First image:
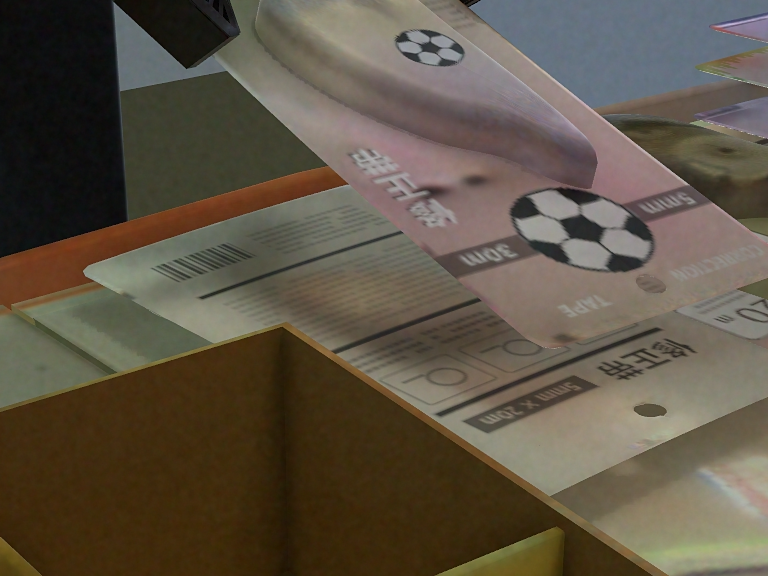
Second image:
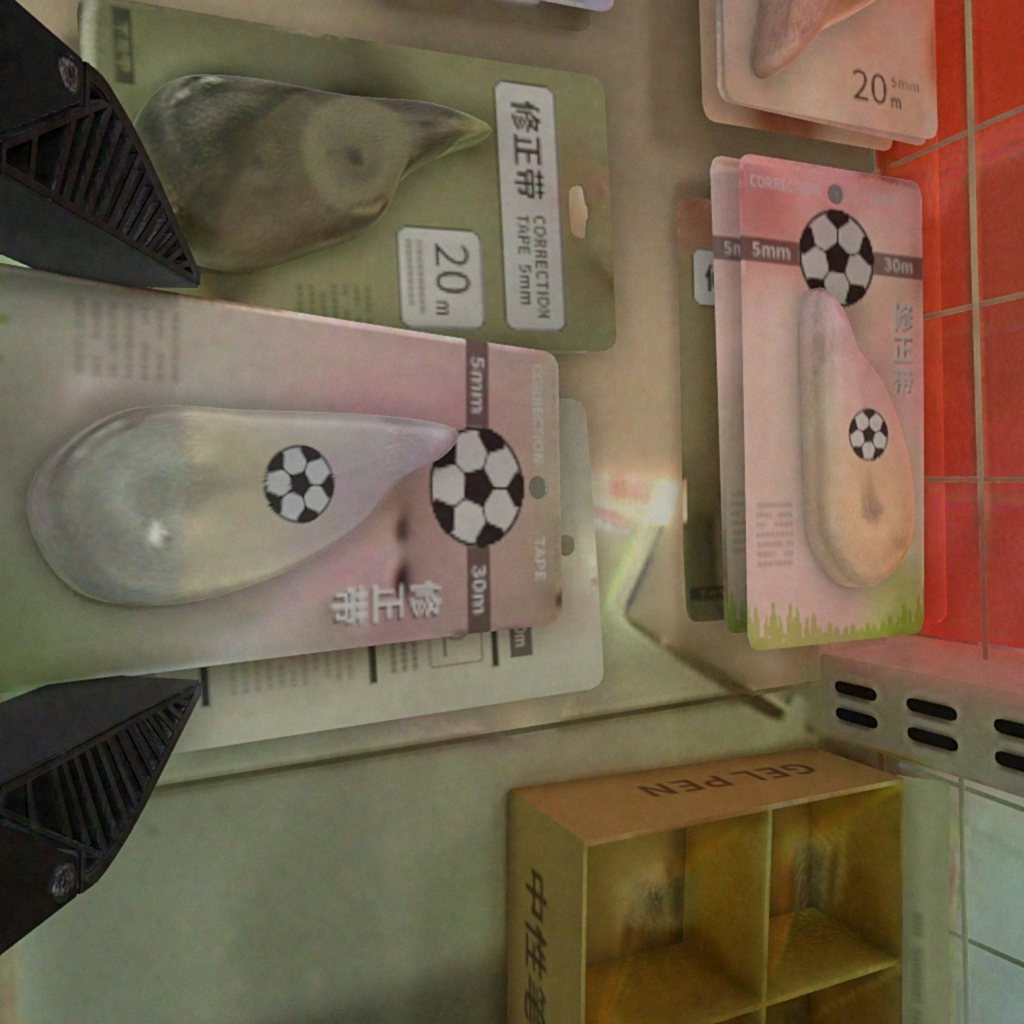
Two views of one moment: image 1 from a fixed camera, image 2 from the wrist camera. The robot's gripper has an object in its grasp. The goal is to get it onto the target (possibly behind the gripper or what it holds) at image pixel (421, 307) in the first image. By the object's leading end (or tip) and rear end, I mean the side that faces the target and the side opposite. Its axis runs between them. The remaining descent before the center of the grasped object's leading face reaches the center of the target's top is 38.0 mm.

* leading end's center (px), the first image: [445, 119]
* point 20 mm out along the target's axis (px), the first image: [422, 228]
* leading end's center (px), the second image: [312, 484]
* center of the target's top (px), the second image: [349, 564]
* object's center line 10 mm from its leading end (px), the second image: [334, 484]
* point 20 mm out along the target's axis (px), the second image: [367, 568]
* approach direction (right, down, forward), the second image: [-0.40, 0.00, 0.91]
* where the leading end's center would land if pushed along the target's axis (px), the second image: [285, 487]
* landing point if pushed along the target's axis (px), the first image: [443, 264]
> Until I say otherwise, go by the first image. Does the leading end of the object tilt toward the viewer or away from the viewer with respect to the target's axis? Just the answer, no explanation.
away
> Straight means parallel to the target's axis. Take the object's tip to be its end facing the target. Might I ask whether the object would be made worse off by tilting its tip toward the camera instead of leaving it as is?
No
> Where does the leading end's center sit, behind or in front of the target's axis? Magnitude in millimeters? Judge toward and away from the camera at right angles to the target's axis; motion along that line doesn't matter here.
behind, 27.7 mm
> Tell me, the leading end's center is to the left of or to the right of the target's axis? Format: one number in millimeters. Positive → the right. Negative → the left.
+5.1
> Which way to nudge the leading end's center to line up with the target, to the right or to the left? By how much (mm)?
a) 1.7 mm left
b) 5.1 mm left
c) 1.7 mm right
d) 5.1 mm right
b
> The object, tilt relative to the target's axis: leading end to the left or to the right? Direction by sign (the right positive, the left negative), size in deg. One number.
-11
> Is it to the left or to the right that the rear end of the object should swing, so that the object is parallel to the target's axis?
left
